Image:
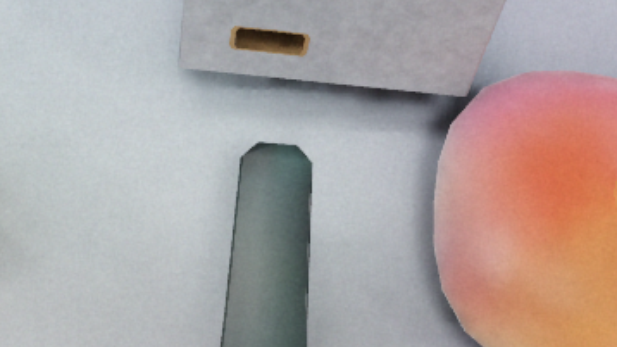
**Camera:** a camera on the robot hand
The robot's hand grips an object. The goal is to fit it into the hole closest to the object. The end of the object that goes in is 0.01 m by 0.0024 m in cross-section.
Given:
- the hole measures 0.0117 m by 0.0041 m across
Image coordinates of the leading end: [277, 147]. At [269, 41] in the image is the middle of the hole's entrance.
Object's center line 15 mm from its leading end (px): [270, 241]
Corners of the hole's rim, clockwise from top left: [236, 27], [305, 34], [301, 54], [233, 47]
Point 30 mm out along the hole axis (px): [278, 161]
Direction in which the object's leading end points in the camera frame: [0.06, -0.80, 0.59]
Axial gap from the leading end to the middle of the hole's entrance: 27.4 mm
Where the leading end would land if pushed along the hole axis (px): [269, 40]
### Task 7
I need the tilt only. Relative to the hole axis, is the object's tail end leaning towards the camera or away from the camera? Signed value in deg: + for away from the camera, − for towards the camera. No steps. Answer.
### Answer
12
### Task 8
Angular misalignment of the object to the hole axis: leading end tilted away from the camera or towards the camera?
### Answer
Towards
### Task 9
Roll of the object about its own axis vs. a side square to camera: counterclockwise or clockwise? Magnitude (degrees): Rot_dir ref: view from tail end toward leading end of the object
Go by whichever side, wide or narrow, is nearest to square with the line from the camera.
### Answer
2° clockwise
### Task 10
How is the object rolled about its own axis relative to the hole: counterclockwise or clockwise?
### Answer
Counterclockwise
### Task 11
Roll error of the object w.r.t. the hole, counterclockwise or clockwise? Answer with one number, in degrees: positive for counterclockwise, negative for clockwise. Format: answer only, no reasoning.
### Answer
5
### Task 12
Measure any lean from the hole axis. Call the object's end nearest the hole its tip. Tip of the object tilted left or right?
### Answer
Right
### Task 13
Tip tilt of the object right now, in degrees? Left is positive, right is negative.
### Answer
-7°
